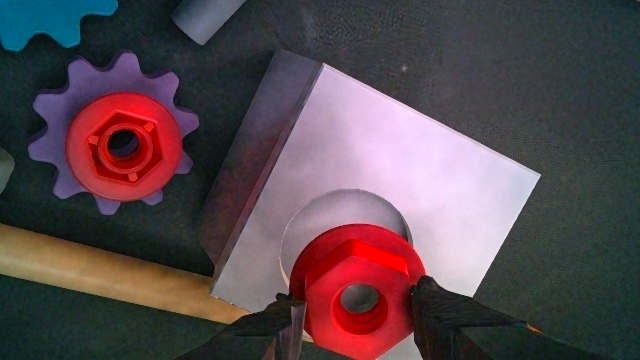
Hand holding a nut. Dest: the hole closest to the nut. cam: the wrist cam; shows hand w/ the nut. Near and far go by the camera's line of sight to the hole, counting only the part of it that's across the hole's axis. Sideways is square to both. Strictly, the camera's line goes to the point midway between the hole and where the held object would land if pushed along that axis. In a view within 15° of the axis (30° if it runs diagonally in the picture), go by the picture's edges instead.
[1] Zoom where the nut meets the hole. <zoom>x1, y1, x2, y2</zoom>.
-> <zoom>180, 50, 490, 360</zoom>
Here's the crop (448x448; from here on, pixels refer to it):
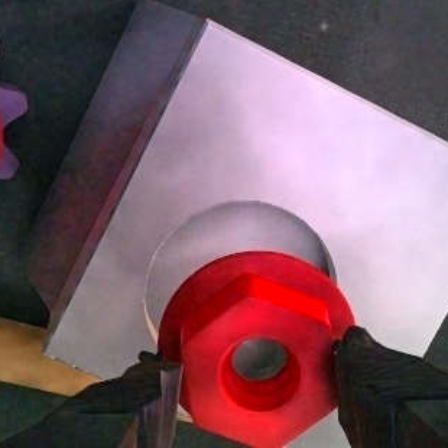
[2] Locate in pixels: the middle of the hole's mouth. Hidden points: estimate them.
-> (241, 295)
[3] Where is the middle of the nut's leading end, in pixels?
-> (257, 344)
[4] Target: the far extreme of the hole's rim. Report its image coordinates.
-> (274, 380)
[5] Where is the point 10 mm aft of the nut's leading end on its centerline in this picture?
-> (259, 368)
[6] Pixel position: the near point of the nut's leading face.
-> (222, 255)
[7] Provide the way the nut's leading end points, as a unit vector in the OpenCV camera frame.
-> [0.02, -0.22, 0.98]
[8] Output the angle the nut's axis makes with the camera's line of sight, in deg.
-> 22°
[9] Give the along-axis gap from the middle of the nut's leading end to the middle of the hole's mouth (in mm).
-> 26.1 mm
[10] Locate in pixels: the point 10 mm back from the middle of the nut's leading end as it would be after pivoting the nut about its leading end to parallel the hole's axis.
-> (265, 366)
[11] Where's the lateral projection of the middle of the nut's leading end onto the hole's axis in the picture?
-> (259, 342)
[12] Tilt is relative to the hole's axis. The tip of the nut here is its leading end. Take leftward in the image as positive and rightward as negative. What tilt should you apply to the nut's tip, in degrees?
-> 6°
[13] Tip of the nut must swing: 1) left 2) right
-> 1
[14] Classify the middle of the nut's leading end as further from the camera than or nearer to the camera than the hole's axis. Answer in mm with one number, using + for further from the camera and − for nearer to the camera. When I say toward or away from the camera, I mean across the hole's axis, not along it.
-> 0.3
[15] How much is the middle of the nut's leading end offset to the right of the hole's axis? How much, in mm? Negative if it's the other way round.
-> -0.5
